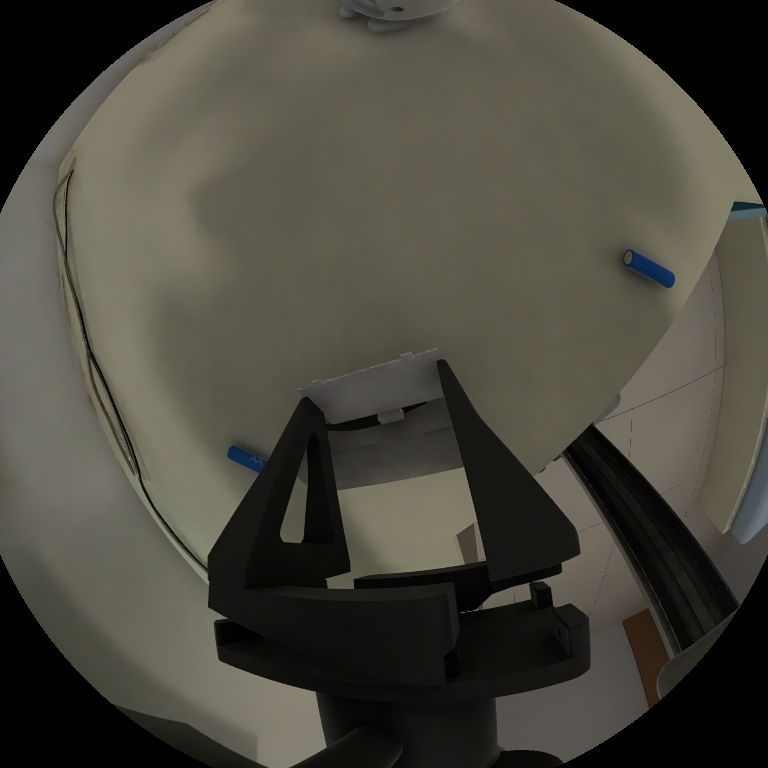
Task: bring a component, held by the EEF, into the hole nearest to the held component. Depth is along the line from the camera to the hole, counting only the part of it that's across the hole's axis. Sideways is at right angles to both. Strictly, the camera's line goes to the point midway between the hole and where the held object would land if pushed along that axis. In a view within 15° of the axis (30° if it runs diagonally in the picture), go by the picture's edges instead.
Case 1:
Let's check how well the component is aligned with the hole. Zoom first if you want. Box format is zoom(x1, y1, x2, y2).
zoom(240, 250, 560, 570)
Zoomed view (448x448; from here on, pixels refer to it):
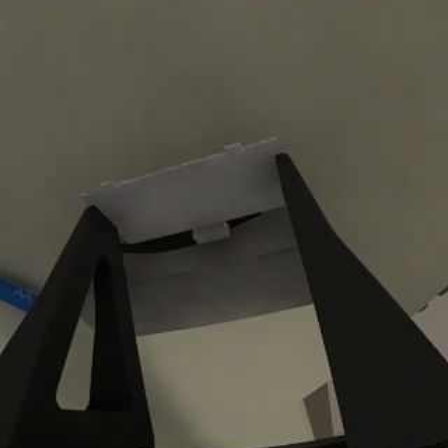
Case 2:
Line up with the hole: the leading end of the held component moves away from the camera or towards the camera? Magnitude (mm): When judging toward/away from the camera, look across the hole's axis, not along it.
12 mm away
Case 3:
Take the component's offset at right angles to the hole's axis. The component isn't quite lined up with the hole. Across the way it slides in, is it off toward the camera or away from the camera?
toward
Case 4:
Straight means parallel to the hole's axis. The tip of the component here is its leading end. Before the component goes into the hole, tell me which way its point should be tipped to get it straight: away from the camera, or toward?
Toward
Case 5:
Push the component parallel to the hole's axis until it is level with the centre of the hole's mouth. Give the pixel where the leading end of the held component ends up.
[218, 242]
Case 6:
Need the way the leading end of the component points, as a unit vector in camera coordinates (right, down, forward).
[0.34, 0.55, 0.76]
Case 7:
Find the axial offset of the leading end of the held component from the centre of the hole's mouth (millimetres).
4
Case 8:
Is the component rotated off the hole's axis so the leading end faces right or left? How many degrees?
5° right
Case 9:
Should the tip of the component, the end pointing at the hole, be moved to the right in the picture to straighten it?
No
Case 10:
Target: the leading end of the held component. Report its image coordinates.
[213, 234]
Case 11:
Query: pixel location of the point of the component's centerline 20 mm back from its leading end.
[192, 203]
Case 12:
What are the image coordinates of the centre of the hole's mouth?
[176, 237]
